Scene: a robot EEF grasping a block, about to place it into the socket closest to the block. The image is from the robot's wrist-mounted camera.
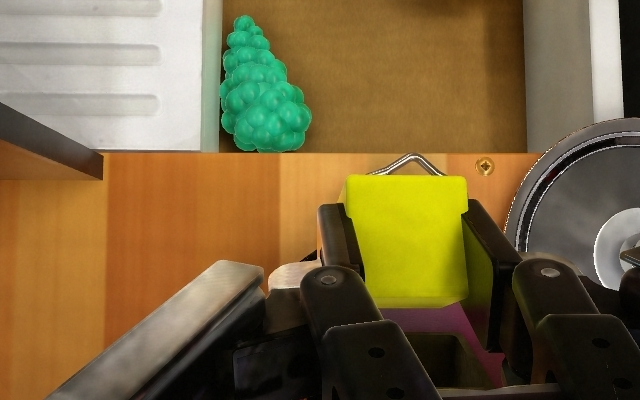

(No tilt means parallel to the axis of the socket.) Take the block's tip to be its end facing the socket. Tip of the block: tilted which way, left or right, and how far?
5° to the right

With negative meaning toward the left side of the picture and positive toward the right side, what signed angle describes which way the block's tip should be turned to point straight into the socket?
-5°

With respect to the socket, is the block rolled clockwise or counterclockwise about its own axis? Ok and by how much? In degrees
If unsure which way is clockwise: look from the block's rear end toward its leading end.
2° counterclockwise

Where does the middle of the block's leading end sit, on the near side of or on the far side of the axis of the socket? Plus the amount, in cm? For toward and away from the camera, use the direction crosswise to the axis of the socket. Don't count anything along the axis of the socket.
0.68 cm to the near side

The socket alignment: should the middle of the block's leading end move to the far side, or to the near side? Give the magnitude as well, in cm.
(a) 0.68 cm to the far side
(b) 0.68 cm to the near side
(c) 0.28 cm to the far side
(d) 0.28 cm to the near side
a

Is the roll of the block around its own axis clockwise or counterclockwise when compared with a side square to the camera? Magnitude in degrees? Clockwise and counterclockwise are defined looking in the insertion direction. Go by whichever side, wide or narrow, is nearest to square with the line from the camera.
11° counterclockwise

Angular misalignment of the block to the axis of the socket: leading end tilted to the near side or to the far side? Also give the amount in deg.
25° to the near side

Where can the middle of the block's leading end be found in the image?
(400, 303)

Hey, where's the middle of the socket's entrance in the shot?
(409, 358)

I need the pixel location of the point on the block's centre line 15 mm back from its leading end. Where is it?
(398, 243)

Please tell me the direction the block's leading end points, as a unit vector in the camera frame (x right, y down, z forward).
[0.01, 0.97, -0.25]

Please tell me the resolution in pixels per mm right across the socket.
3.9

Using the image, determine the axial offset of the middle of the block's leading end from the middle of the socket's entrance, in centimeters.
1.74

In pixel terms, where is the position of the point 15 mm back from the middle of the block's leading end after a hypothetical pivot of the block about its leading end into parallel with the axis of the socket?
(403, 244)

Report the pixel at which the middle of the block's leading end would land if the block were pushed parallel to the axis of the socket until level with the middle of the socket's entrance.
(397, 368)

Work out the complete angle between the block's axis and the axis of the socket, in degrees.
26
